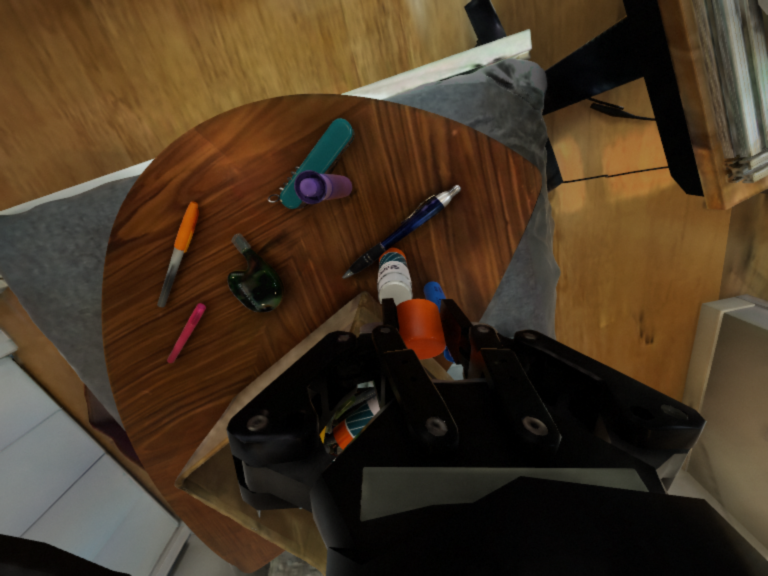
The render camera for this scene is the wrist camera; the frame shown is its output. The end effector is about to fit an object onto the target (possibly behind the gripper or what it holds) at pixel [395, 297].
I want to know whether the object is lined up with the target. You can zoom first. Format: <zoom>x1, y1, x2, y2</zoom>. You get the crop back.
<zoom>340, 260, 460, 380</zoom>
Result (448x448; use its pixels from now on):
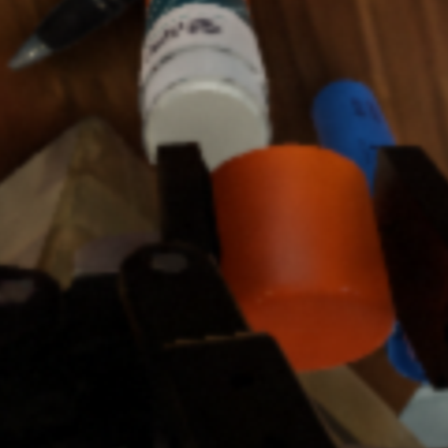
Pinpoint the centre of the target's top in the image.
[207, 140]
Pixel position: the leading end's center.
[282, 193]
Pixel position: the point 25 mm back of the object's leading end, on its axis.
[299, 334]
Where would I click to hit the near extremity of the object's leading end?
[277, 143]
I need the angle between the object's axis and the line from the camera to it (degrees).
56.3 degrees
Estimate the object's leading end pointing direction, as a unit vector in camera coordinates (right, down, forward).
[-0.03, -0.78, 0.63]
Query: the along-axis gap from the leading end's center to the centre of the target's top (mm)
29.2 mm
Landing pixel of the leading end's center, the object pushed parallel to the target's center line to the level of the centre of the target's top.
[268, 126]
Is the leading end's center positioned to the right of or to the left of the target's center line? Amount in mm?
right, 11.8 mm
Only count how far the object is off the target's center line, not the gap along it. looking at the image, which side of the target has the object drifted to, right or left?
right
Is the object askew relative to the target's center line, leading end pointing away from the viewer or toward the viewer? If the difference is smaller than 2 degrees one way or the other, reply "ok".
toward
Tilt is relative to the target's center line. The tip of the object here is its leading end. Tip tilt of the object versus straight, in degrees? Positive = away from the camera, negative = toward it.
-30.0°
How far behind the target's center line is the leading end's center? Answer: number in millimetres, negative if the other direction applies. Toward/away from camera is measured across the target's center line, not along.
-1.3
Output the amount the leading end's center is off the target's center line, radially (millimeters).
11.8 mm
